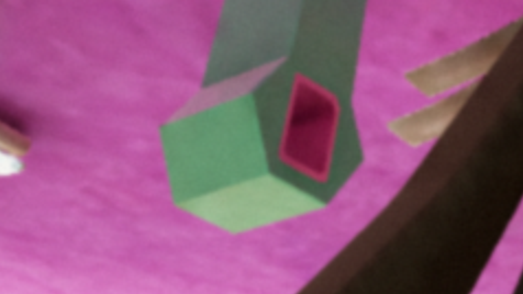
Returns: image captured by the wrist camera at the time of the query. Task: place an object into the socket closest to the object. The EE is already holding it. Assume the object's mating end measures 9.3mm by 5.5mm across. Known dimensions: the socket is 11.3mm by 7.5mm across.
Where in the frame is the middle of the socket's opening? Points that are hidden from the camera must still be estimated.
(310, 128)
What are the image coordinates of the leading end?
(406, 110)
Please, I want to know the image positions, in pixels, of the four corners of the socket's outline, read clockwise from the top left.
(298, 79), (336, 104), (323, 176), (283, 153)
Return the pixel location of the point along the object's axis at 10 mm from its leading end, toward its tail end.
(463, 82)
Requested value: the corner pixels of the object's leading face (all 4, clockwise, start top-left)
(400, 73), (427, 95), (412, 149), (384, 127)
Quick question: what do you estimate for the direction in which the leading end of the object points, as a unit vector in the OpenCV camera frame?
[-0.76, 0.39, 0.52]
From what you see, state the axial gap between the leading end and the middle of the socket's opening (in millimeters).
19.1 mm
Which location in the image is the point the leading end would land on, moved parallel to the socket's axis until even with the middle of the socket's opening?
(299, 146)
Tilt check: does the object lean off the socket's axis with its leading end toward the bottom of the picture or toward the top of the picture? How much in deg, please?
down, 6 degrees
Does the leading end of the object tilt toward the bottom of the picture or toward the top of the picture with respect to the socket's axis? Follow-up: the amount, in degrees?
down, 6 degrees
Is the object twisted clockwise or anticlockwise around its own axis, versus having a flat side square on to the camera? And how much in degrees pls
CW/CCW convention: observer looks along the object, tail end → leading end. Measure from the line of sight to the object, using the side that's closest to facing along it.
anticlockwise, 36 degrees
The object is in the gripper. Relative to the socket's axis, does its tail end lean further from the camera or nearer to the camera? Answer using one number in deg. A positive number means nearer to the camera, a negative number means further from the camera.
1
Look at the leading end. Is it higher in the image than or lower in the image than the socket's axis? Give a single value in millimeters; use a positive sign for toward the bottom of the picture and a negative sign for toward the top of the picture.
1.9
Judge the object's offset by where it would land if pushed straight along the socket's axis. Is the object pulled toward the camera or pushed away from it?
pulled
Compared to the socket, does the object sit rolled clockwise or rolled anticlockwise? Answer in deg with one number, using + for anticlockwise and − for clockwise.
-11
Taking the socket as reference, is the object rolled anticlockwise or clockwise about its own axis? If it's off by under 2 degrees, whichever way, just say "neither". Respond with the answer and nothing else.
clockwise
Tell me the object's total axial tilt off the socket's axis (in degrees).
6 degrees
